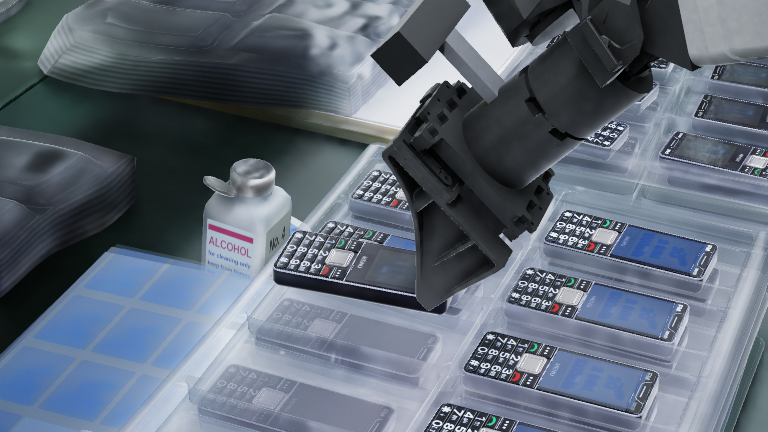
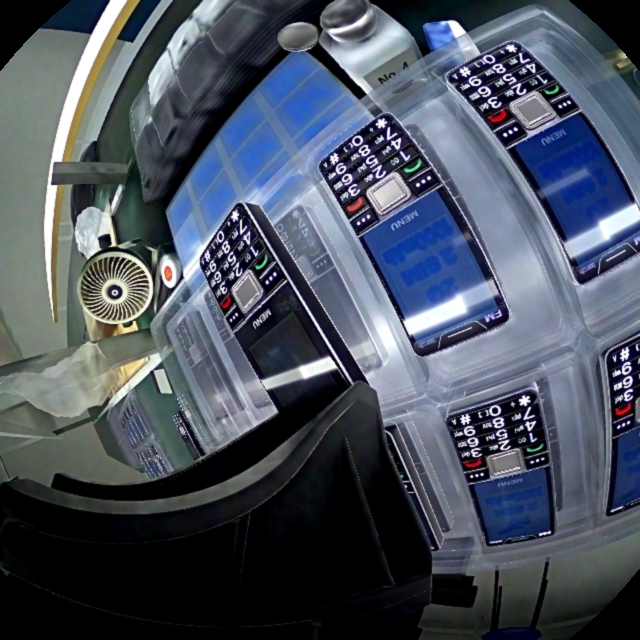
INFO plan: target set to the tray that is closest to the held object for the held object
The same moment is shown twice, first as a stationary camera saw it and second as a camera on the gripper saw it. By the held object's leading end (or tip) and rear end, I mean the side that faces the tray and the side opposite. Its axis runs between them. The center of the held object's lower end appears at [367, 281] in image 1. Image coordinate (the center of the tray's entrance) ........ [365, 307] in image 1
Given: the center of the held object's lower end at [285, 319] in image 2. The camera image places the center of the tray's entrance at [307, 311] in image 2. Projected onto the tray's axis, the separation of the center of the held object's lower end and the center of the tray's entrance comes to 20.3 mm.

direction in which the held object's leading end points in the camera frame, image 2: [0.54, -0.22, 0.81]
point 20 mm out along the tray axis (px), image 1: [366, 282]
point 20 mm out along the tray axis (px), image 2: [284, 319]
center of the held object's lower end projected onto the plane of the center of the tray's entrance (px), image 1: [366, 307]
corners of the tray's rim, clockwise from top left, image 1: [292, 253], [488, 300], [446, 367], [240, 314]
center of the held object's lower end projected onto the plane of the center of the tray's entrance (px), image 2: [308, 312]
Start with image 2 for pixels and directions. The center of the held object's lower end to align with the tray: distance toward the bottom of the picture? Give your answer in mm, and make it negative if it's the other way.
-0.3
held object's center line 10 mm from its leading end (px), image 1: [367, 268]
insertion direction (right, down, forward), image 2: [0.54, -0.21, 0.82]
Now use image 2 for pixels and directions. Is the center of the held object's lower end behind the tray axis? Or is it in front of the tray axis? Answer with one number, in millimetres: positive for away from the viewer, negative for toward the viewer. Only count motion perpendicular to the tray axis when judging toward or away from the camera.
-0.6
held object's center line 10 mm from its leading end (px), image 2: [271, 323]
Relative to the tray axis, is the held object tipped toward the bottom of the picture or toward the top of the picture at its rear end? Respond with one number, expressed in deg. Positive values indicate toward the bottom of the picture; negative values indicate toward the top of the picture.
+0.5
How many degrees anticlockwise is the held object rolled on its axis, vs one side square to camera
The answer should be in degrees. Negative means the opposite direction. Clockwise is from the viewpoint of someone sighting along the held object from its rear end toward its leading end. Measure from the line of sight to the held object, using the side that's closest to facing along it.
+15.8
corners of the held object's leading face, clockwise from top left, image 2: [260, 202], [382, 401], [312, 428], [217, 259]
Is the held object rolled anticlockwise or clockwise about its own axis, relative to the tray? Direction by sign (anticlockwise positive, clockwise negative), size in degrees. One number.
+6.0
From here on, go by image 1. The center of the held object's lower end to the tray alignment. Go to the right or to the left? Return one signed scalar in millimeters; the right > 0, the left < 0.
-0.6
